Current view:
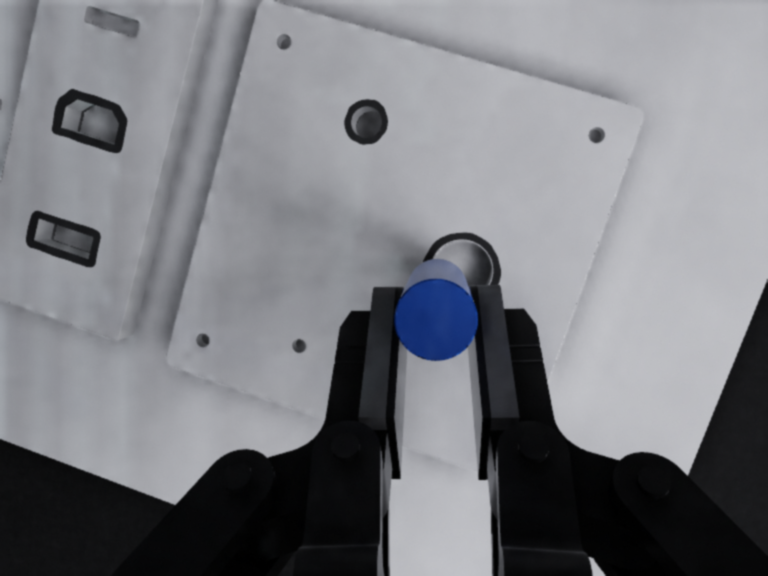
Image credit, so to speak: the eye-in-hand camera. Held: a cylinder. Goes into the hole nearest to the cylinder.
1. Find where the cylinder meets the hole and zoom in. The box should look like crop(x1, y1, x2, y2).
crop(350, 170, 550, 370)
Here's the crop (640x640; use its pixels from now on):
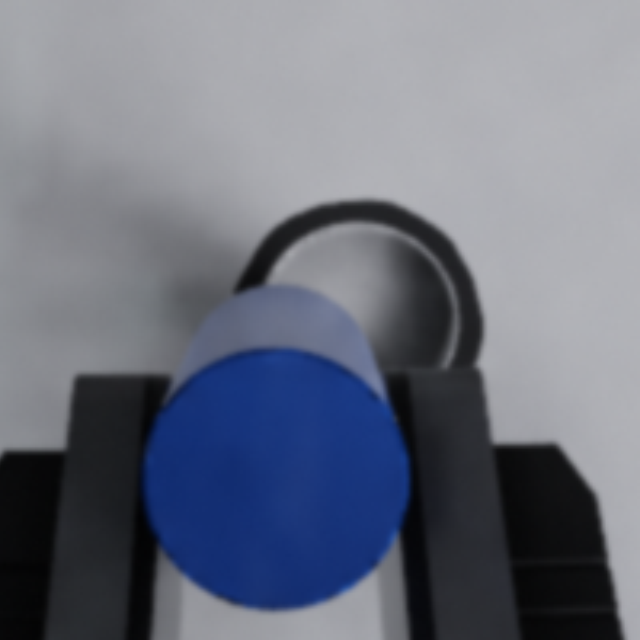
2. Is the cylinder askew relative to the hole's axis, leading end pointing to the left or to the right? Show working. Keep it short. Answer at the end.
Leading end at (279, 378)
30 mm back along its center line: (276, 432)
If it were straight, that would be at (256, 424)
The difference has a component of 20.1 px to the right
At about 14.48 px/mm, that's 20.1 / 14.48 = 1.4 mm
Its tail end leans asin(1.4 / 30) = 3° that way, so its leading end points to the left
So: Left
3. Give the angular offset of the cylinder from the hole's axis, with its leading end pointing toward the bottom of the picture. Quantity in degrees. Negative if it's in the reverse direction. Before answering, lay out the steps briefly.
Leading end at (279, 378)
30 mm back along its center line: (276, 432)
If it were straight, that would be at (256, 424)
The difference has a component of 8.2 px toward the bottom of the picture
At about 14.33 px/mm, that's 8.2 / 14.33 = 0.6 mm
Its tail end leans asin(0.6 / 30) = 1° that way, so its leading end points toward the top of the picture
So: -1
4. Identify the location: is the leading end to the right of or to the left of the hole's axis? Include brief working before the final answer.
Leading end at (279, 378), hole at (356, 321)
Gap along the axis ≈ 9.0 mm
Pushed straight in, it lands at (284, 368)
Its miss has a component of 71.7 px to the left
Scale that way ≈ 11.4 px/mm
Offset = 71.7 / 11.4 = 6.3 mm
So: Left
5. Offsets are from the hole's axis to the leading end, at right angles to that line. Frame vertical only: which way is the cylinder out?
Toward the bottom
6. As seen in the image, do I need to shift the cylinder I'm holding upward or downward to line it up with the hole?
upward
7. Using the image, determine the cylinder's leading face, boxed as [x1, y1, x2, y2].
[184, 283, 374, 472]
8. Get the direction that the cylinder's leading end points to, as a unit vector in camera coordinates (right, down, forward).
[0.09, -0.12, 0.99]
